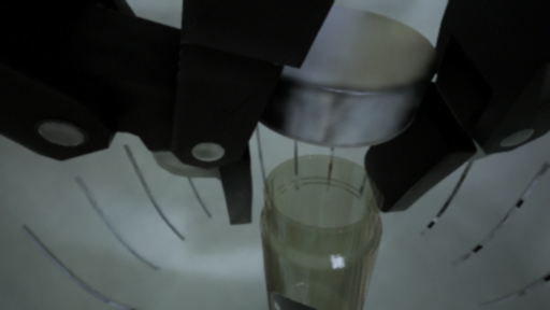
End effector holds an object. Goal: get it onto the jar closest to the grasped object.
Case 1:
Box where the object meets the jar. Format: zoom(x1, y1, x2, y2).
zoom(210, 0, 520, 310)
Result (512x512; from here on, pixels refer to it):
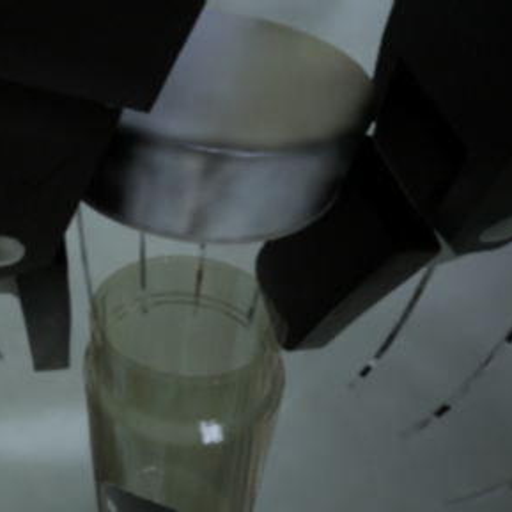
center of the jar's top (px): (184, 307)
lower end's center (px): (191, 147)
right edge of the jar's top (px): (286, 316)
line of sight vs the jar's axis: 50 degrees
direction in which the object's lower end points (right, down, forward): [-0.04, 0.69, 0.72]
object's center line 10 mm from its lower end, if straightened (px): (195, 81)
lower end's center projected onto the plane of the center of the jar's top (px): (180, 309)
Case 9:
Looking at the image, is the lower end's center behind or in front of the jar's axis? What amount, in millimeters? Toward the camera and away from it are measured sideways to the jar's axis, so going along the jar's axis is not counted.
in front, 0.8 mm
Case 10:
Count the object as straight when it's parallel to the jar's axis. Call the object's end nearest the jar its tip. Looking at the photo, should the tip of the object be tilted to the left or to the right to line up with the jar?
To the right.
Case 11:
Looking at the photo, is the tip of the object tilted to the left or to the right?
To the left.
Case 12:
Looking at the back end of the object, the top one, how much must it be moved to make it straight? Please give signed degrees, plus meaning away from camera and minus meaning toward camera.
+12°
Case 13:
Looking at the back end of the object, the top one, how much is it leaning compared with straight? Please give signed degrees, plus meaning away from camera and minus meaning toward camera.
-12°
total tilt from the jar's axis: 13 degrees
